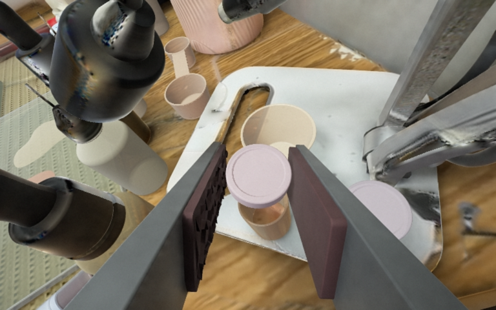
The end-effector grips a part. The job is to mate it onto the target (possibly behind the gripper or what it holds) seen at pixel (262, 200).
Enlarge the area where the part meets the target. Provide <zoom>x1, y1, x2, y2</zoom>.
<zoom>180, 90, 330, 240</zoom>
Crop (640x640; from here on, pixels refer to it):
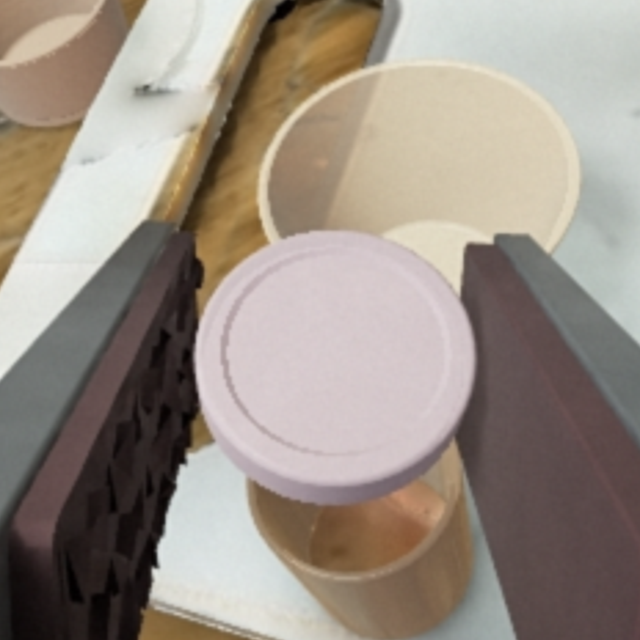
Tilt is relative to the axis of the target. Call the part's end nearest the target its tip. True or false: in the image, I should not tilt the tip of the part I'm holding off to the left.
True
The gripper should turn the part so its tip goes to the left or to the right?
So the tip goes to the right.
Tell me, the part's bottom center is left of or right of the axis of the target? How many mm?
right, 1.8 mm
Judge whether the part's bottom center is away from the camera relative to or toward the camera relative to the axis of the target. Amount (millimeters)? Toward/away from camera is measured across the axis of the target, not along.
away, 3.6 mm
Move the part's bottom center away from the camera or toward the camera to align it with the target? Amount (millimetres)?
toward, 3.6 mm
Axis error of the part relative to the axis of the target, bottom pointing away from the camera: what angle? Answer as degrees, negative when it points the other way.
6
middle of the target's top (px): (351, 471)
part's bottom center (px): (332, 373)
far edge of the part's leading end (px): (289, 263)
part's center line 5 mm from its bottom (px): (334, 350)
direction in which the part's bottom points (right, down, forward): [0.00, 0.48, 0.88]
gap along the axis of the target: 14.1 mm
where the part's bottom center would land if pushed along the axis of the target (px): (355, 432)
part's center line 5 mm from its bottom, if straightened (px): (323, 348)
